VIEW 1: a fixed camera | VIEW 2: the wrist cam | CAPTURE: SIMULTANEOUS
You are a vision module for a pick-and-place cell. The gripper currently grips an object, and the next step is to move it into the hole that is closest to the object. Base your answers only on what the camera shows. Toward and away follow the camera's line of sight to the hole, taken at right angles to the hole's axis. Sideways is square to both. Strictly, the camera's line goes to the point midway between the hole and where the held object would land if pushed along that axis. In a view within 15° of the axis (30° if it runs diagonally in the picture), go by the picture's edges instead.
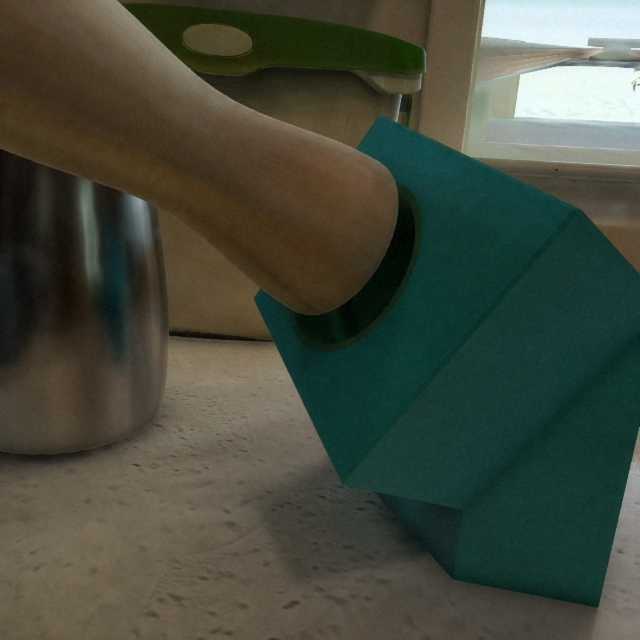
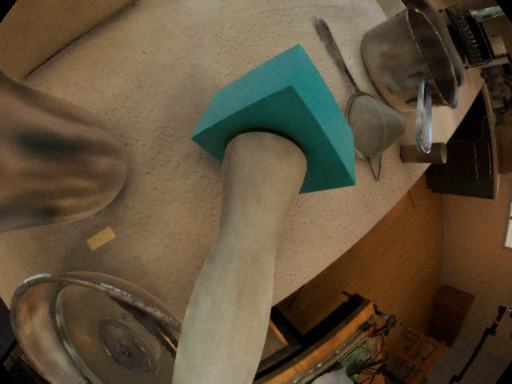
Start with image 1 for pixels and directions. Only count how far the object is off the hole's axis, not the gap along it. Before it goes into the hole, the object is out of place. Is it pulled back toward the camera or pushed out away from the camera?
Pushed out
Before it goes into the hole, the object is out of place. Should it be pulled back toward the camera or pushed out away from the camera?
Pulled back
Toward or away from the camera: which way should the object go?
Toward the camera
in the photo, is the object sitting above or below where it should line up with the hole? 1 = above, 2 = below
1
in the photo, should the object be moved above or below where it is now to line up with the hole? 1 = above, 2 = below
2
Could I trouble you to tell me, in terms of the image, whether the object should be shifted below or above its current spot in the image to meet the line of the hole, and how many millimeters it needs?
Below, 4 mm
